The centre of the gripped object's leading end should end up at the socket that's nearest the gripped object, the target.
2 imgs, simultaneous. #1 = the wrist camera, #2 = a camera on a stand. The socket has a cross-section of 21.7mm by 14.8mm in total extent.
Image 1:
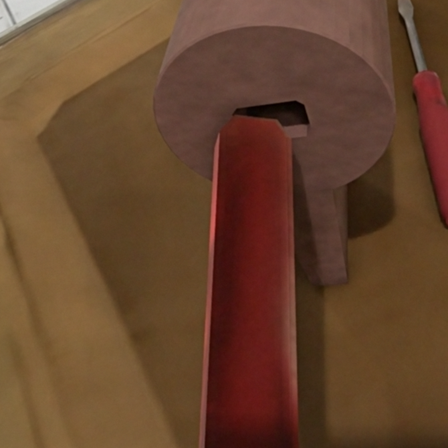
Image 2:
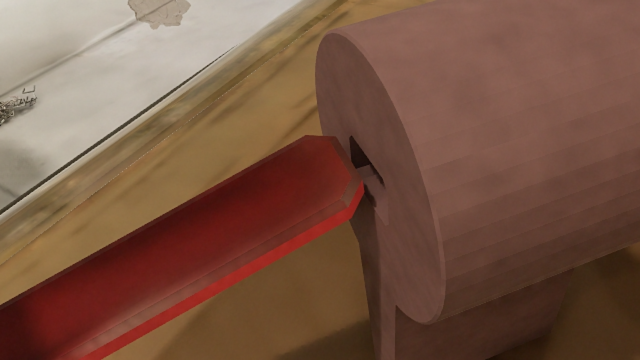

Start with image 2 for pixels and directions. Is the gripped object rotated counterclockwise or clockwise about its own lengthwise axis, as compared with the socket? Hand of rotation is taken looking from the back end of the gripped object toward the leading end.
clockwise
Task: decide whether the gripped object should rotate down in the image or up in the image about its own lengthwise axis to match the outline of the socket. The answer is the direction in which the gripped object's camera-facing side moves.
up
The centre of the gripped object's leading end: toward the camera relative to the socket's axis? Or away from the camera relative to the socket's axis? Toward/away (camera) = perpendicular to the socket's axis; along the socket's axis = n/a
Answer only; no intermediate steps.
away
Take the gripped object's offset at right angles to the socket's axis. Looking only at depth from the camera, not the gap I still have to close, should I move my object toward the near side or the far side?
Toward the near side.
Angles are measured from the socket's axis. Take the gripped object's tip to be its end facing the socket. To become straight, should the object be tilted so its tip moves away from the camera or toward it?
It should be tilted so its tip moves away from the camera.
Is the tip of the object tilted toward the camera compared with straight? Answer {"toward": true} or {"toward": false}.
{"toward": true}
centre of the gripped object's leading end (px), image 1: (252, 125)
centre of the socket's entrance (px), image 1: (272, 122)
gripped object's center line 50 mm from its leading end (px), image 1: (248, 294)
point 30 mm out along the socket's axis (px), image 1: (263, 202)
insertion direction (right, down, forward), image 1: [0.11, -0.69, 0.71]
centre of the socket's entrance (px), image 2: (368, 180)
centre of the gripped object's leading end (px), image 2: (350, 164)
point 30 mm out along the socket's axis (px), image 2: (247, 220)
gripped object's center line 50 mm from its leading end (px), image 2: (166, 265)
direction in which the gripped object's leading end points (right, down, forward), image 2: [0.88, -0.48, 0.04]
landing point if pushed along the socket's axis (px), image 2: (359, 162)
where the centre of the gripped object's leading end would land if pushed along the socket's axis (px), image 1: (253, 120)
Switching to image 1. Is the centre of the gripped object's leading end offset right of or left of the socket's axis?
left
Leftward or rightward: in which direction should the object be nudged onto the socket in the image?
Rightward
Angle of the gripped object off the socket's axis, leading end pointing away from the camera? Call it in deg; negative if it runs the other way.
-13
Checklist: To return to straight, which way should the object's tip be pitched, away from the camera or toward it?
The tip should be pitched 13° away from the camera.
